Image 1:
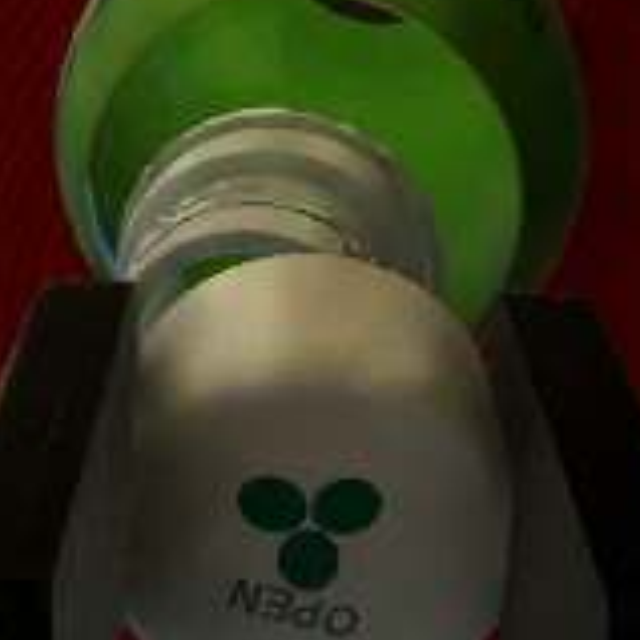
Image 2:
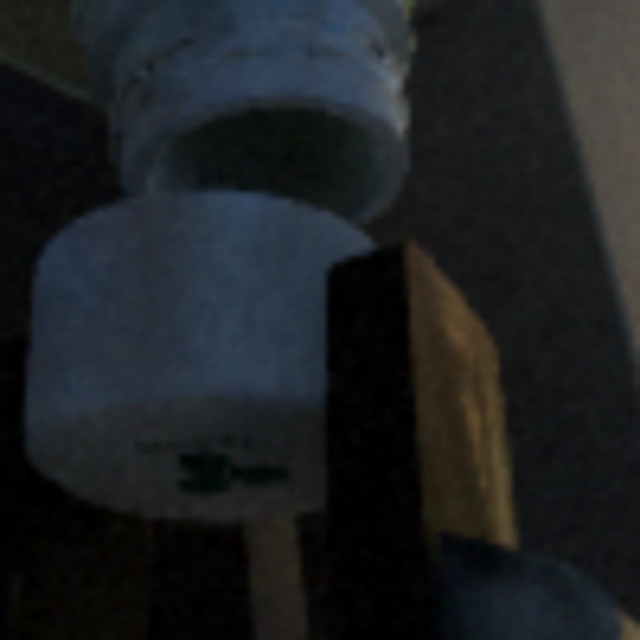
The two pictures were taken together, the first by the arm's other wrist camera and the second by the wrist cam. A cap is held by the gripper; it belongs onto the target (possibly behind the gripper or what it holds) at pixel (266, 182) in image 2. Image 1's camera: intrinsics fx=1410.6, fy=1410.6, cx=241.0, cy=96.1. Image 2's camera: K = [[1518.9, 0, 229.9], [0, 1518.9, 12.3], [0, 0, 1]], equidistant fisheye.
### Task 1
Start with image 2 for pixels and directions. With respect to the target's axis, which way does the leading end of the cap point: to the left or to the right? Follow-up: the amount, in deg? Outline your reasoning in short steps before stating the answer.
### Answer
Leading end at (213, 275)
10 mm back along its center line: (211, 382)
If it were straight, that would be at (223, 379)
The difference has a component of 12.5 px to the left
At about 12.32 px/mm, that's 12.5 / 12.32 = 1.0 mm
Its back end leans asin(1.0 / 10) = 6° that way, so its leading end points to the right
=> right, 6 degrees
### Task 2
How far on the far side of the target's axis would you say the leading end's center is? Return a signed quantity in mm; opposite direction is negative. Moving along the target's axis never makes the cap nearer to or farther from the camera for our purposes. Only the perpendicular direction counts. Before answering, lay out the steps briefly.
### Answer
Image 2: leading end at (213, 275), target at (266, 182)
Image 1: leading end at (307, 418), target at (249, 364)
Let g be the gap along the axis, d the offset away from image 2's camera, and s the offset to the right in image 2
s ≈ -5.4 mm
In image 2 it looks 7.3 mm out along the axis: 0.82 g + 0.57 d + 0.01 s = 7.3
In image 1 it looks 2.8 mm out along the axis: 0.49 g - 0.86 d - 0.15 s = 2.8
Solving: g = 7.6 mm, d = 2.0 mm
=> 2.0
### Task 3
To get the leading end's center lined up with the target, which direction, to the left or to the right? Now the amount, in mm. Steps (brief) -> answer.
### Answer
Leading end at (213, 275), target at (266, 182)
Gap along the axis ≈ 7.5 mm
Pushed straight on, it lands at (206, 202)
Its miss has a component of 62.6 px to the left
Scale that way ≈ 11.5 px/mm
Offset = 62.6 / 11.5 = 5.4 mm
=> right, 5.4 mm
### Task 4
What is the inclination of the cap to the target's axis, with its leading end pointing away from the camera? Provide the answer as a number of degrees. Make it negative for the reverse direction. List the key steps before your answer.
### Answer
Leading end at (213, 275)
10 mm back along its center line: (211, 382)
If it were straight, that would be at (223, 379)
The difference has a component of 2.7 px further from the camera
At about 5.66 px/mm, that's 2.7 / 5.66 = 0.5 mm
Its back end leans asin(0.5 / 10) = 3° that way, so its leading end points nearer to the camera
=> -3
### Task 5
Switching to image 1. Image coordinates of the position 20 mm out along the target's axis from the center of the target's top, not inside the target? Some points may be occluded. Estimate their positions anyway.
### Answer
(210, 496)
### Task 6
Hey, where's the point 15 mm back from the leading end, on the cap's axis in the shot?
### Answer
(309, 529)
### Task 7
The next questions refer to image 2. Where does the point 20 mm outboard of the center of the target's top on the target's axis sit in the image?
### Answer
(292, 387)
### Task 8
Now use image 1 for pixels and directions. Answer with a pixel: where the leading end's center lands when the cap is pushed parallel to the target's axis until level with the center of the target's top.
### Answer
(317, 373)
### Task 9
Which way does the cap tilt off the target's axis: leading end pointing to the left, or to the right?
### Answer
left
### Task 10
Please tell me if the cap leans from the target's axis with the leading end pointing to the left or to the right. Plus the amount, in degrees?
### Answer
left, 6 degrees
